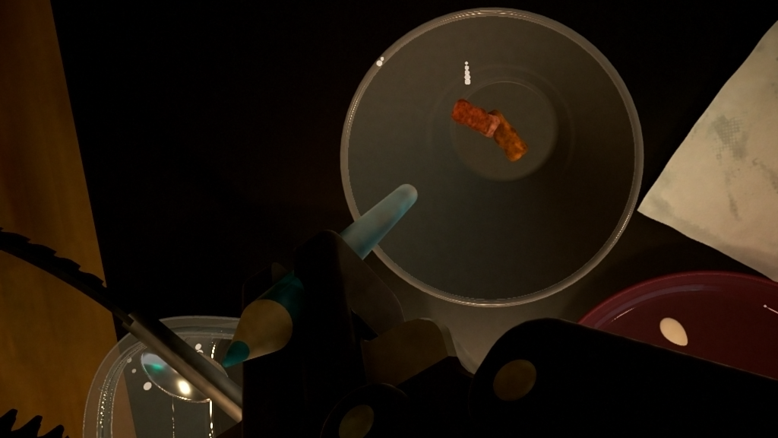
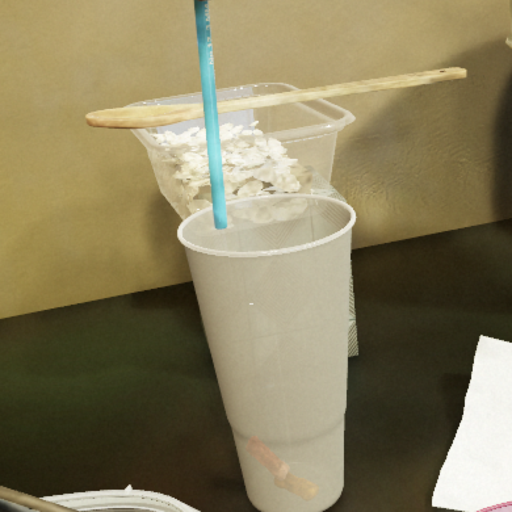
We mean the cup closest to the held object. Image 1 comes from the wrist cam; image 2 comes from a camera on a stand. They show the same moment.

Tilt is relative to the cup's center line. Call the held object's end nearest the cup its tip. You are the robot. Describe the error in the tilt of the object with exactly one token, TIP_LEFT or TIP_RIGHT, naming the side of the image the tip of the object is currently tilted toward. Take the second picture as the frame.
TIP_LEFT
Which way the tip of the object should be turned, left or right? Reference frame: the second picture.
It should be turned to the right.
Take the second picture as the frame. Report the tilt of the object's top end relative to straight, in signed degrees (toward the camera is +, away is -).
-2.1°
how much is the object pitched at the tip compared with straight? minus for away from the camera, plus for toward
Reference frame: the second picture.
+2.1°
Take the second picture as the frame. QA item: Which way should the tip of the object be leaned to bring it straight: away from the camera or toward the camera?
The tip should be leaned 2.1° away from the camera.
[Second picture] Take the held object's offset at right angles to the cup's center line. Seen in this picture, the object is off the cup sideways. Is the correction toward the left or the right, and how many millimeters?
Toward the right, 25 mm
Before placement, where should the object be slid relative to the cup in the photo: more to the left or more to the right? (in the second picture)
It should be slid more to the right.
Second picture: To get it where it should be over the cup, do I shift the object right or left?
right
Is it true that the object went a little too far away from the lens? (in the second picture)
No
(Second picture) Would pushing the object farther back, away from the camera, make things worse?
No
